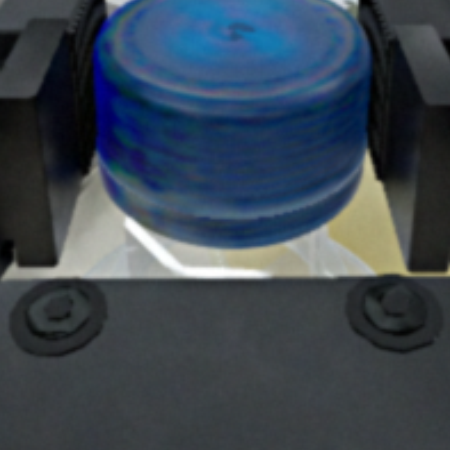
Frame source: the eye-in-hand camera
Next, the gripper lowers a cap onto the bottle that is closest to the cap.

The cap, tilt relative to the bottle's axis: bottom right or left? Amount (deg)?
left, 1°

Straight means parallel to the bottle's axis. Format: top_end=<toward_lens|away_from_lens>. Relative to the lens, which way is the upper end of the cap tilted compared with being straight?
top_end=away_from_lens

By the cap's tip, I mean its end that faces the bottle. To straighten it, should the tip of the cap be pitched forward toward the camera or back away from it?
The tip should be pitched back away from the camera.

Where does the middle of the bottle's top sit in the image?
[228, 199]

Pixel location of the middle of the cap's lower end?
[230, 155]

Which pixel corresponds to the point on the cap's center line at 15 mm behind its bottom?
[232, 46]

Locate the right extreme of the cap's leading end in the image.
[361, 156]

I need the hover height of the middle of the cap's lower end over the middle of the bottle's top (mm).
8 mm

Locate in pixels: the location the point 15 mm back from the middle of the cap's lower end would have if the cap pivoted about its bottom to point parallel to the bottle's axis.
[230, 50]

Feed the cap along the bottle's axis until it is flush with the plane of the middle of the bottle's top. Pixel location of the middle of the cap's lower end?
[231, 202]

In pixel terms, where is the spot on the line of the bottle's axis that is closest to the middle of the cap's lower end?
[228, 153]

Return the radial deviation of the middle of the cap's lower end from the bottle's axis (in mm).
1 mm
